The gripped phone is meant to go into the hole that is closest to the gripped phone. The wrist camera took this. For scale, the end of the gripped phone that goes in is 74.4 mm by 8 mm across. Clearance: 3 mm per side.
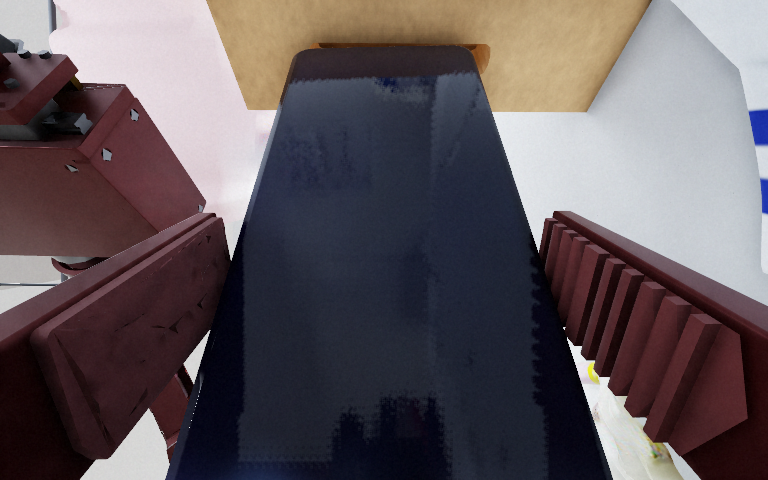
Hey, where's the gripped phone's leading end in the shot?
(382, 53)
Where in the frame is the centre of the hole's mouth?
(399, 59)
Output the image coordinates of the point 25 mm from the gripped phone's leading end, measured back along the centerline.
(382, 85)
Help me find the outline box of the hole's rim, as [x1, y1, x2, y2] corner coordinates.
[309, 42, 490, 75]
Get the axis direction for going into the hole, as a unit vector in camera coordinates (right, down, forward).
[0.00, -0.83, 0.56]
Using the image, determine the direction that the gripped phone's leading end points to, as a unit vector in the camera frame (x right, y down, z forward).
[-0.01, -0.82, 0.57]
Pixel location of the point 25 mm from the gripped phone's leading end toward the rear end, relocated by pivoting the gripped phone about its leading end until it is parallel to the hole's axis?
(381, 86)
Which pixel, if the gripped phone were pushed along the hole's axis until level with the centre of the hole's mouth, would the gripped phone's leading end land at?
(382, 47)
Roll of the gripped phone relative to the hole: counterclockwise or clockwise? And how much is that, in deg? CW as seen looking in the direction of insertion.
1° counterclockwise
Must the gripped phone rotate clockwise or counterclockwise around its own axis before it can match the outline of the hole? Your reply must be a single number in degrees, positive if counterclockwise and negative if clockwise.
-1
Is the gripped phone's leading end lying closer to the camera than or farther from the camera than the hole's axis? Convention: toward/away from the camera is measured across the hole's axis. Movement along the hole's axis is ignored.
Closer
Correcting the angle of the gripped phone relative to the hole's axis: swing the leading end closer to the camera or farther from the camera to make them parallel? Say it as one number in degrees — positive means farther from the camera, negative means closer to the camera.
0
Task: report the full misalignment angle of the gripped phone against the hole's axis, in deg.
1
